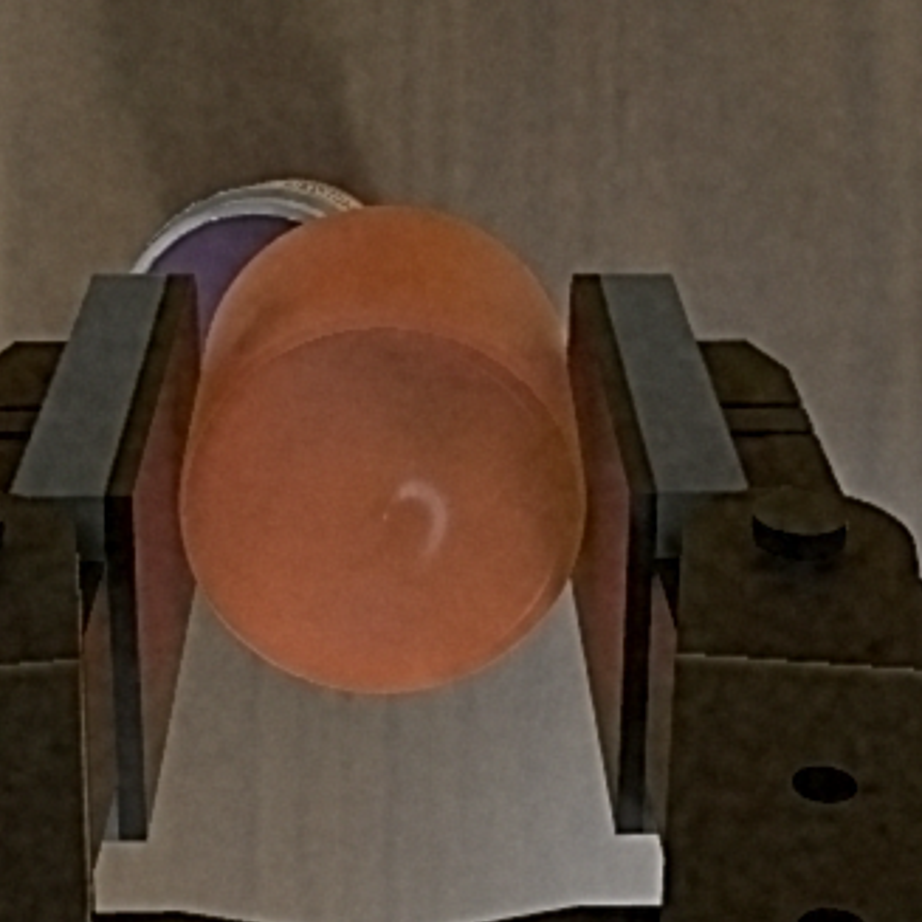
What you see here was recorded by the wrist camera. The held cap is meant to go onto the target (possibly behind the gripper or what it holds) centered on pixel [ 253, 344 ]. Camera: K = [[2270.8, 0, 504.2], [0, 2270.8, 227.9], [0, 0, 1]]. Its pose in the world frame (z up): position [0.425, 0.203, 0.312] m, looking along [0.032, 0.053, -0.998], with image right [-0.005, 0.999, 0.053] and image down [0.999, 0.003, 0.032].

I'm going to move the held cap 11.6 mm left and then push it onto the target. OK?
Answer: No. Swing the held cap's rear end 15 degrees up in the image, pivoting on its leading end. Then make that move, and guide it straight on.
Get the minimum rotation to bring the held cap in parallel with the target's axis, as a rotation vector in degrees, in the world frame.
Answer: [0, -15, 0]
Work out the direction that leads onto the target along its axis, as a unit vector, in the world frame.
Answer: [0.00, 0.00, -1.00]
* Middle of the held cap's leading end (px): (386, 380)
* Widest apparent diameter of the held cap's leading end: 365 px
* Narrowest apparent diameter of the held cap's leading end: 340 px
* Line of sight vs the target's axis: 6 degrees
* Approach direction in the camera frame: [-0.05, -0.03, 1.00]
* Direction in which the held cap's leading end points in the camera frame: [-0.04, -0.29, 0.96]
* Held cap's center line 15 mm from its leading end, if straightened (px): (386, 401)
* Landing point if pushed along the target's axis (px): (386, 346)
